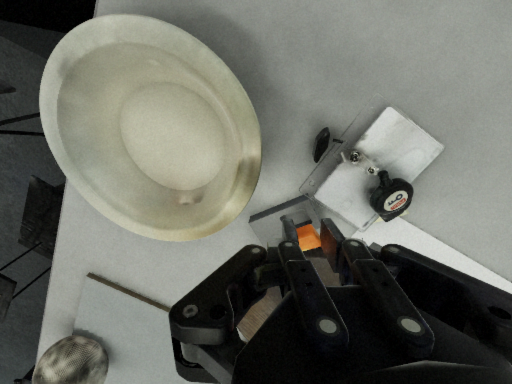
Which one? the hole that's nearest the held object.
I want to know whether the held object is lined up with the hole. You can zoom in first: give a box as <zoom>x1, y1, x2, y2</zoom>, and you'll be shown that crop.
<zoom>260, 180, 360, 280</zoom>
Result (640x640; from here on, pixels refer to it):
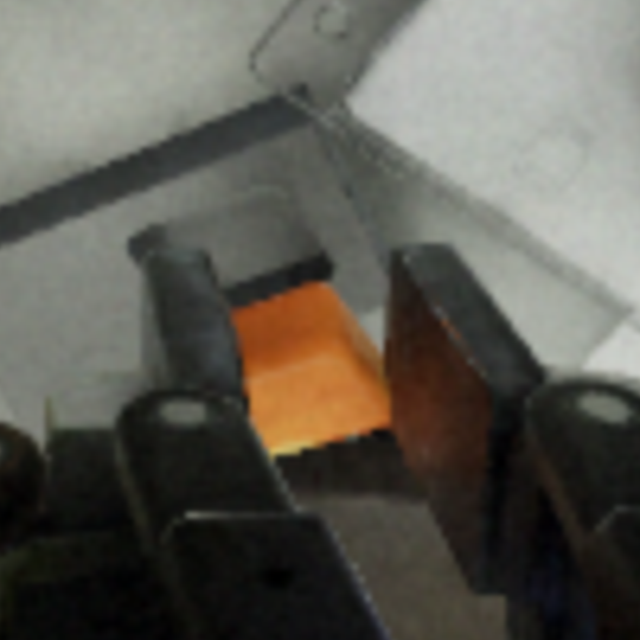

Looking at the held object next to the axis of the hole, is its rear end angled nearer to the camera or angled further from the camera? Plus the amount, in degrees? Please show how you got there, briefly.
If it were straight, the held object would be seen about 36° from end-on
It's seen about 44° from end-on
Its rear end leans 44 - 36 = 8° further from the camera, so its leading end points nearer to the camera
Answer: Further, 8 degrees
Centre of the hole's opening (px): [230, 258]
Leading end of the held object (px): [277, 340]
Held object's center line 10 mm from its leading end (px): [285, 399]
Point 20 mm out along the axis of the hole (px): [235, 347]
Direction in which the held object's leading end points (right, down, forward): [0.08, -0.55, 0.83]
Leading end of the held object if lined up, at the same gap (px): [235, 346]
